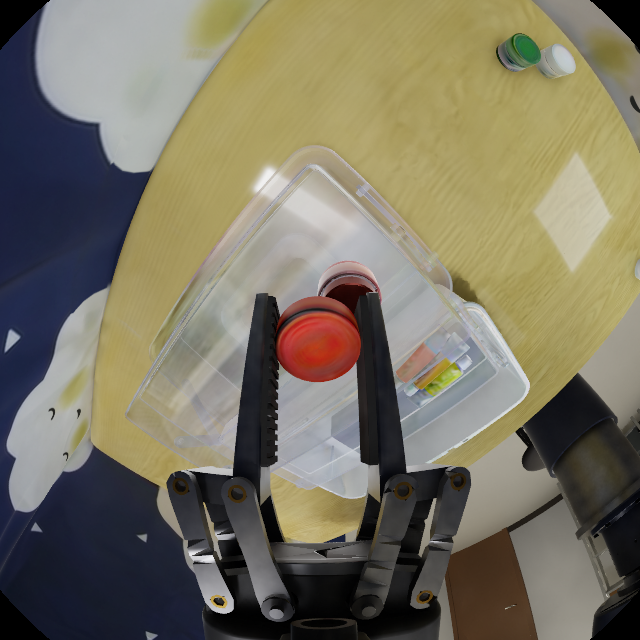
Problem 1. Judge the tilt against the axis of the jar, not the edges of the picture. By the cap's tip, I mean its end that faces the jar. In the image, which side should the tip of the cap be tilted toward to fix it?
Right

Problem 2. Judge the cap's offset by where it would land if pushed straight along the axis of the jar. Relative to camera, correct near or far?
Near

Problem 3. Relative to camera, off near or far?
Far

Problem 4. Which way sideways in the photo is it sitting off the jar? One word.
left

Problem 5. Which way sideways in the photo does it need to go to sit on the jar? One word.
right

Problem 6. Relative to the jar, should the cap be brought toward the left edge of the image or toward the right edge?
It should be brought toward the right edge.
